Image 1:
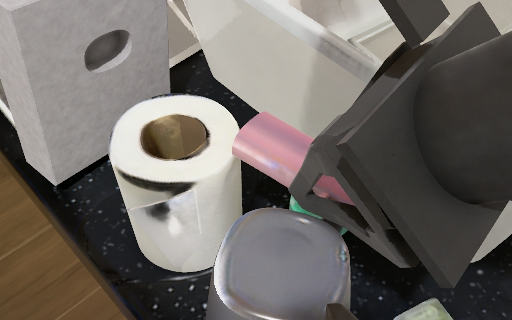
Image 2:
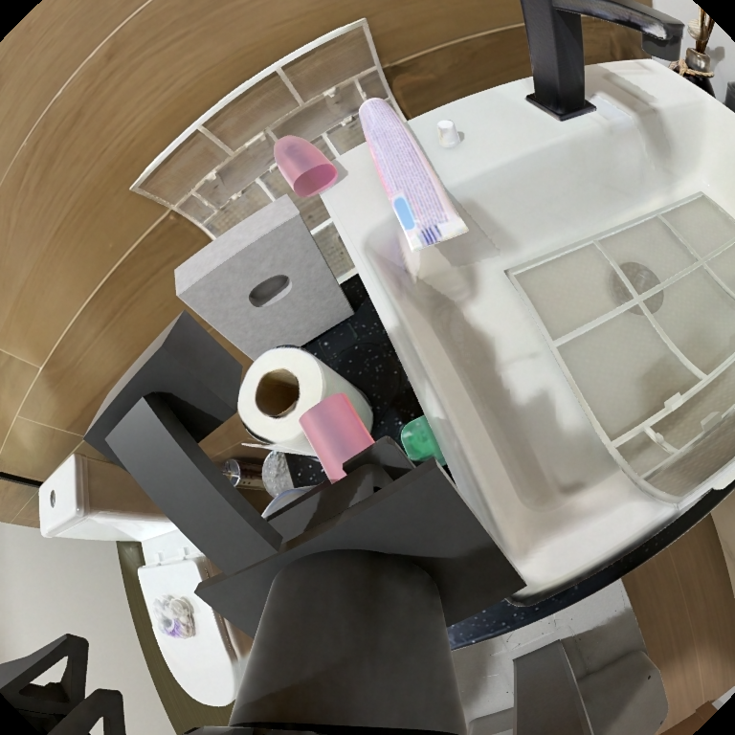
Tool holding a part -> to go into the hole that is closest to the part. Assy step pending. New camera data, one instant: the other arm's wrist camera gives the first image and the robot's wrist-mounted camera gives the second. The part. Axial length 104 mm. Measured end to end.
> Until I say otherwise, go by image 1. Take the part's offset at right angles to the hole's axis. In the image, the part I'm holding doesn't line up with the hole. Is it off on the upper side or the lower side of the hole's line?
upper

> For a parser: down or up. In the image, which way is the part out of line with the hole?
up

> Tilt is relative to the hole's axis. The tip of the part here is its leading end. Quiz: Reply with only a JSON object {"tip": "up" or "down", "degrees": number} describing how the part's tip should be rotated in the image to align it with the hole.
{"tip": "up", "degrees": 2}

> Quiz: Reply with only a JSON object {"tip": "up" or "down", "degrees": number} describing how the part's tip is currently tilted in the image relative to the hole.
{"tip": "down", "degrees": 2}

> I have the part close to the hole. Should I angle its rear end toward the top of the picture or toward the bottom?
Bottom

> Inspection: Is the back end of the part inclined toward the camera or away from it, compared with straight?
The back end is inclined 3° away from the camera.

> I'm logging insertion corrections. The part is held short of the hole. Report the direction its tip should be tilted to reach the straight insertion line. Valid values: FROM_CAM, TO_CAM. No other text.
FROM_CAM

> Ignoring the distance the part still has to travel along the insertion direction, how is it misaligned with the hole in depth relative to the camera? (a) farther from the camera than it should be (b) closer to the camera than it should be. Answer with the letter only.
b
